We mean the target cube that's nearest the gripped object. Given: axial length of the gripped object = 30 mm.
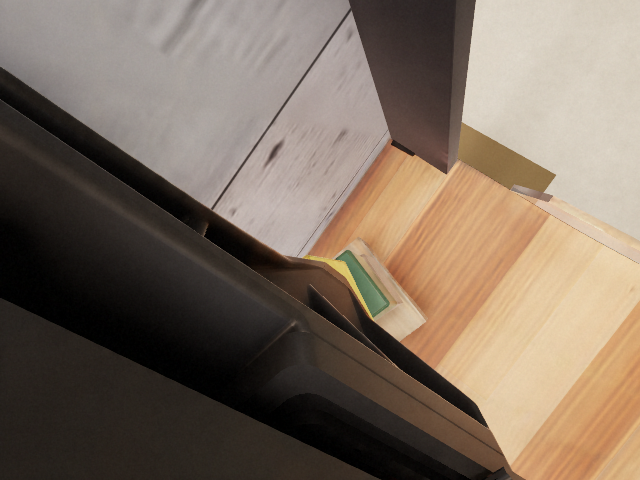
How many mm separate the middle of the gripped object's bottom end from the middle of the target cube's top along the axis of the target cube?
Hard to tell when looking along the axis: roughly 1 to 18 mm. A look from the side would settle it.
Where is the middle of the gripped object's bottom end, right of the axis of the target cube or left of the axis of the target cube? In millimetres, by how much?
Left, 1.9 mm
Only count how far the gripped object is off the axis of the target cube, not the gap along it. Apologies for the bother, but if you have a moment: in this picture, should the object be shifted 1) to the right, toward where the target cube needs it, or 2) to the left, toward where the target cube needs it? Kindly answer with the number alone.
1
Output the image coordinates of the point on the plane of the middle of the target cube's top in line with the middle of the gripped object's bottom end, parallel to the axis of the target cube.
(338, 309)
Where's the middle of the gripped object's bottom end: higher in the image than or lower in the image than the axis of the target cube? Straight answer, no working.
Lower
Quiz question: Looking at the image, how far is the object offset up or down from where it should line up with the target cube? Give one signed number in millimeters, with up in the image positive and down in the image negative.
-5.5 mm
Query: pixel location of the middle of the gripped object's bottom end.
(331, 309)
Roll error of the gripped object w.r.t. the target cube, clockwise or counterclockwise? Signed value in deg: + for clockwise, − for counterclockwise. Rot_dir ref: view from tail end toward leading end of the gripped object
+9
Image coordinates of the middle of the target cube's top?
(342, 295)
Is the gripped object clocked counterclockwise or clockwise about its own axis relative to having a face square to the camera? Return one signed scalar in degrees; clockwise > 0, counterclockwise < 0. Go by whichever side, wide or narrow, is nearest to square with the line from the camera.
-22
